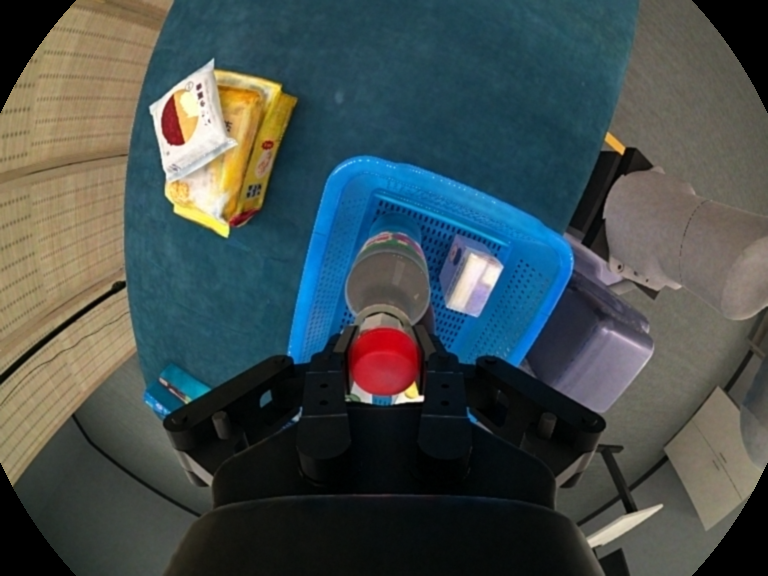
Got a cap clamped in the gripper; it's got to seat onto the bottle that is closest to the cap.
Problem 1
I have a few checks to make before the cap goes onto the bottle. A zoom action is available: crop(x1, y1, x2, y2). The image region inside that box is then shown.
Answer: crop(340, 300, 450, 410)
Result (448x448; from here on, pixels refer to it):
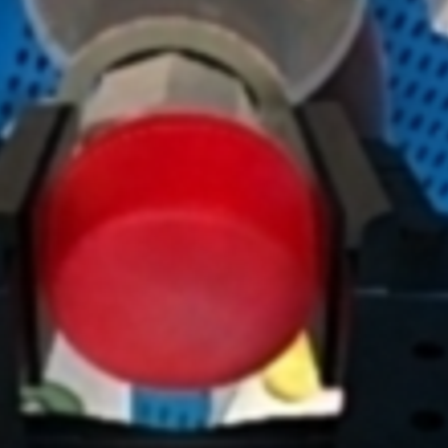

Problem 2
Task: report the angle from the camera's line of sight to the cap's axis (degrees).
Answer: 38.3

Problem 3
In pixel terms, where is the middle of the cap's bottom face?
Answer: (181, 218)

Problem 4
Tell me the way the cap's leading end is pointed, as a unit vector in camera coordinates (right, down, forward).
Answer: [0.00, -0.43, 0.90]

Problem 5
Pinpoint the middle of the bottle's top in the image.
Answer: (163, 185)

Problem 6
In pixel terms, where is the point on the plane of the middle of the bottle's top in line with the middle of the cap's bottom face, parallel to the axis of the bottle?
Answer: (187, 165)

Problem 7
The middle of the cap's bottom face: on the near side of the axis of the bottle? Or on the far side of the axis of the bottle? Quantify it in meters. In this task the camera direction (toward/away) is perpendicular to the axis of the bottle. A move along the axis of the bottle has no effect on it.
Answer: 0.0036 m to the near side

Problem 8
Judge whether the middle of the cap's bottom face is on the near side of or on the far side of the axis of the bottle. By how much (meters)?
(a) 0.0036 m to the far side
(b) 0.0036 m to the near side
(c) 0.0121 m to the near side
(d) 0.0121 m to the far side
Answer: b

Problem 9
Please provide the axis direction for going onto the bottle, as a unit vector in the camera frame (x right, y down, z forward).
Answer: [0.07, -0.42, 0.91]

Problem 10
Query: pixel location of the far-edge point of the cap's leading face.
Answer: (168, 313)

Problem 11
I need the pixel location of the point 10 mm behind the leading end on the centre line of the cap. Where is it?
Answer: (181, 273)

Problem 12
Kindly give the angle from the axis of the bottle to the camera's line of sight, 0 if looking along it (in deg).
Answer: 36.3

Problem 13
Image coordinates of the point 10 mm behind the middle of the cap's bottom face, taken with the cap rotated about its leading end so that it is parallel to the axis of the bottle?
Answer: (175, 272)

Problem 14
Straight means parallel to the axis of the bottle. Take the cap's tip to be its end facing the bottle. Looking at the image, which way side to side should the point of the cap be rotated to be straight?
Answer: Right

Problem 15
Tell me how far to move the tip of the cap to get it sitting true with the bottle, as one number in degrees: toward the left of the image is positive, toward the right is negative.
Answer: -4.0°
